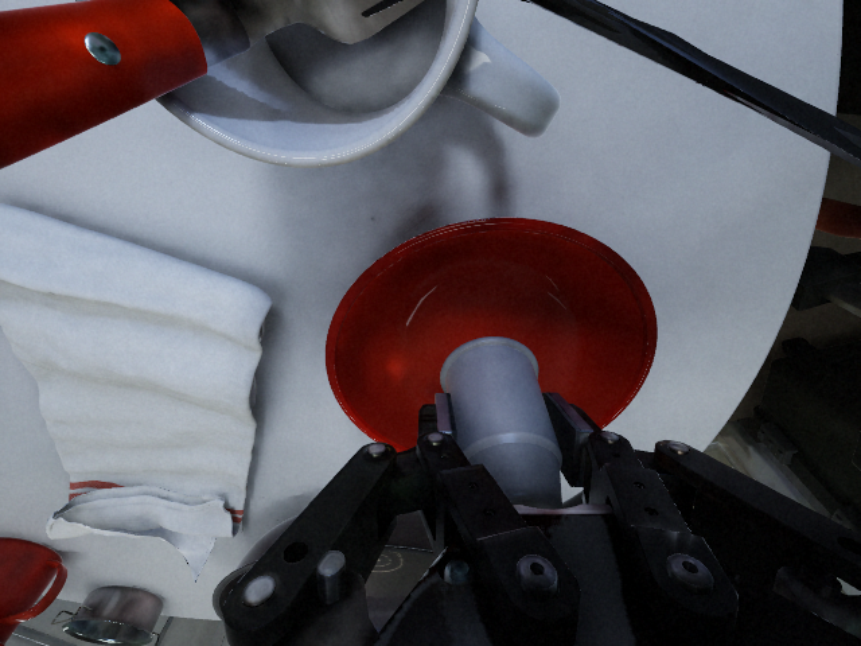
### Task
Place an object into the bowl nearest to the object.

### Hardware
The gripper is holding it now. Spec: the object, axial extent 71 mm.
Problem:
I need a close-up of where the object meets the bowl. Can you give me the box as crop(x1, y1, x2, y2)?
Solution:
crop(150, 70, 680, 600)
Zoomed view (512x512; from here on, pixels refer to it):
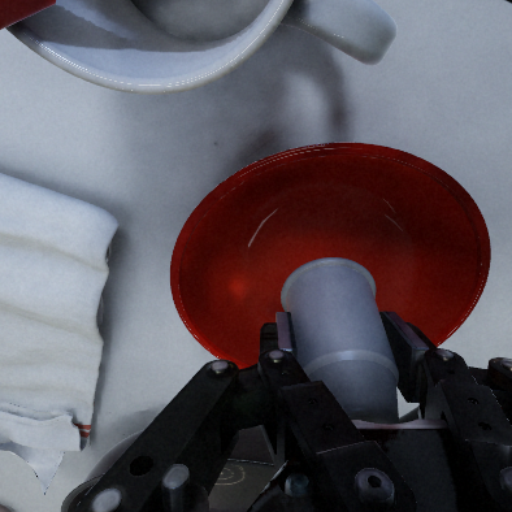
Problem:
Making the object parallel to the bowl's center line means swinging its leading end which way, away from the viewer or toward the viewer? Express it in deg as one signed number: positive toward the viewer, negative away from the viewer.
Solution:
0
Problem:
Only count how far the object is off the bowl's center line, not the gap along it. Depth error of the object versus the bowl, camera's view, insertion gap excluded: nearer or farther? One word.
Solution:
nearer
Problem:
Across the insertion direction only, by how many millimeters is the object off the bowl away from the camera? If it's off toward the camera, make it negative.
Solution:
-6.5 mm
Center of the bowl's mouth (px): (327, 296)
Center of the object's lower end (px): (327, 292)
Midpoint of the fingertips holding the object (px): (332, 329)
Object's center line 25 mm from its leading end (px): (335, 331)
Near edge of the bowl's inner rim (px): (300, 158)
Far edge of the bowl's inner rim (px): (344, 381)
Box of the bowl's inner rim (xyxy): [179, 155, 481, 382]
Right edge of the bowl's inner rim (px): (481, 269)
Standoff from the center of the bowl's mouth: 4.5 mm
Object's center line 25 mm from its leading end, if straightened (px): (335, 331)
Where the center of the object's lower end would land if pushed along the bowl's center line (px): (326, 286)
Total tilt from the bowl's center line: 1°
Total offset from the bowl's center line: 6.5 mm
